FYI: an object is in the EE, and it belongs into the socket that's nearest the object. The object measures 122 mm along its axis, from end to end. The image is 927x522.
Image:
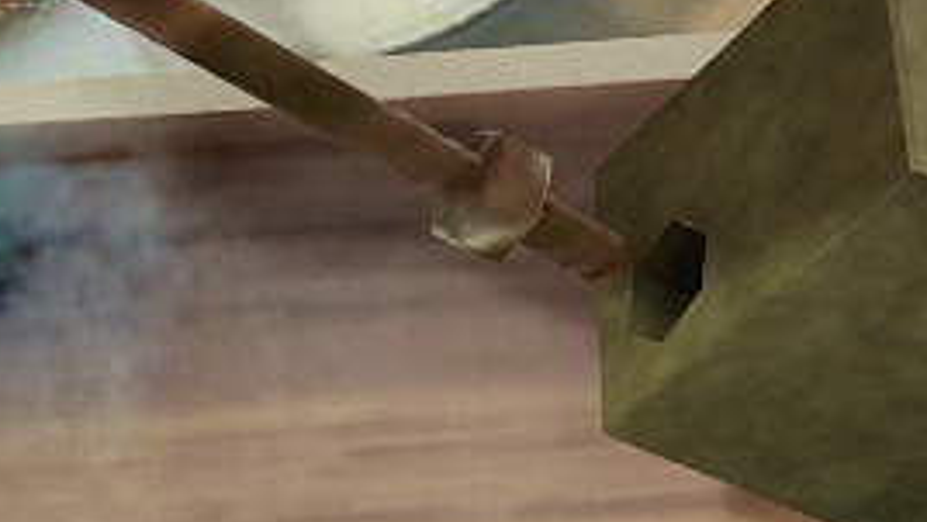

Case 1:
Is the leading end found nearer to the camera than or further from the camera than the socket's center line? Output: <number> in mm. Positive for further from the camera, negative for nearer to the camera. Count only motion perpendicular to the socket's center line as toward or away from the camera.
6.1

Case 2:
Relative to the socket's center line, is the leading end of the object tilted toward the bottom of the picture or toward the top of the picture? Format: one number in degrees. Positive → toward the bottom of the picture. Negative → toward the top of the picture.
5

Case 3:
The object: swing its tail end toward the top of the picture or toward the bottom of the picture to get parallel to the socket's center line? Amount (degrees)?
down, 5 deg

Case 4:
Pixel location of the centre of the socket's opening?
[667, 280]

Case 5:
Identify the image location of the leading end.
[611, 263]

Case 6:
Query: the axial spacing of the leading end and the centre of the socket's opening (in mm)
2.1 mm

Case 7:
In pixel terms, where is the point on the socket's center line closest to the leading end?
[646, 270]

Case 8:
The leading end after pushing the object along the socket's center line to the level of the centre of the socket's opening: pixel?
[632, 272]
